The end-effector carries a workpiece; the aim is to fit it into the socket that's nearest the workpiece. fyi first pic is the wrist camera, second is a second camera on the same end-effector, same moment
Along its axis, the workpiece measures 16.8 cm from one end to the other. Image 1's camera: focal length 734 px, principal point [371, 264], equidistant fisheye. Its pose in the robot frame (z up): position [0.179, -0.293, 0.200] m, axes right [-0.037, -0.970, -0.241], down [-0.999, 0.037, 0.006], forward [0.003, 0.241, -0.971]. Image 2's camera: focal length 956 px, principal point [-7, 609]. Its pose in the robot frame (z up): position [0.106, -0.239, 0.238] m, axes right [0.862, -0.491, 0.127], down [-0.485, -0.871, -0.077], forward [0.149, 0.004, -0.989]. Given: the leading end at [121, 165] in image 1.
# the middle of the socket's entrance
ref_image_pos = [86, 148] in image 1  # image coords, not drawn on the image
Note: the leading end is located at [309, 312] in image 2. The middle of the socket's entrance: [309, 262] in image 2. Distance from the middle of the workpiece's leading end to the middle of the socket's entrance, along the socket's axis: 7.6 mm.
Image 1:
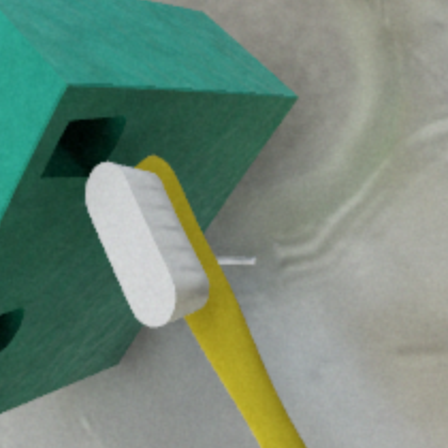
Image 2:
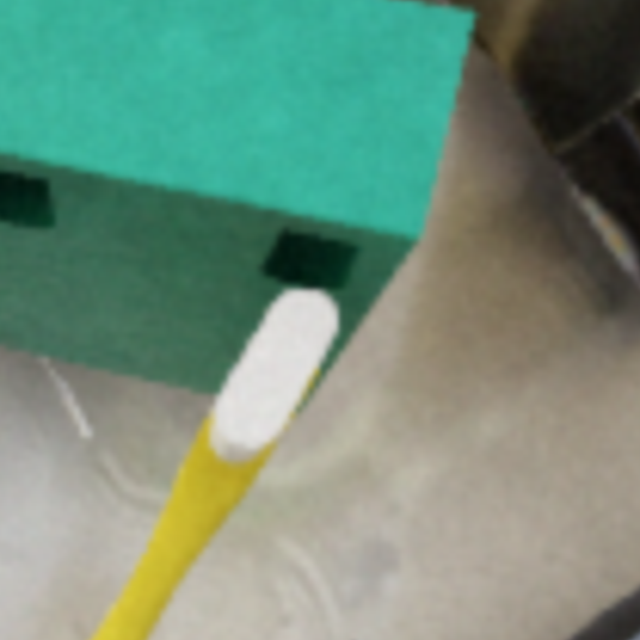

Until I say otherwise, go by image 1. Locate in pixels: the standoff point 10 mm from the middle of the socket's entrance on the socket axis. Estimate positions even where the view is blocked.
[118, 183]

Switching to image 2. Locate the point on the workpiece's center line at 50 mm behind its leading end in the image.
[164, 562]

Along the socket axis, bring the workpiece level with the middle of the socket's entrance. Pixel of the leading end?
[320, 270]

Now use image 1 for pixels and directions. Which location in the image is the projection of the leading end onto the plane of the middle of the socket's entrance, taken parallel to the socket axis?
[97, 138]

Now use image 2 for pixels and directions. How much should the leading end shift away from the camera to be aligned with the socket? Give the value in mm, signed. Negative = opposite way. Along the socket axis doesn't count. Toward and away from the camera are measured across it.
-2

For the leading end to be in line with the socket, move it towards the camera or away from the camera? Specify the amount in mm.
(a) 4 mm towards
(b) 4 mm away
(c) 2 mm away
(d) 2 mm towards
d

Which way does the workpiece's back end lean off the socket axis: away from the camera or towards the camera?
towards

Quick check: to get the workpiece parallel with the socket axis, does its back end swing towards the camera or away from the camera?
away

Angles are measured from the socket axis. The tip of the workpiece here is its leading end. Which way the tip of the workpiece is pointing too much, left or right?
It points too much to the right.

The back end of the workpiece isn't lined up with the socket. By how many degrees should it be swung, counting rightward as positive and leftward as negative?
+14°

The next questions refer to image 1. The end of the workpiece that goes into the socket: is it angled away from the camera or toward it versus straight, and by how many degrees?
Toward the camera, 2°

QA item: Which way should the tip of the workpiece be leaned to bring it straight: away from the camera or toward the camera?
The tip should be leaned 2° away from the camera.
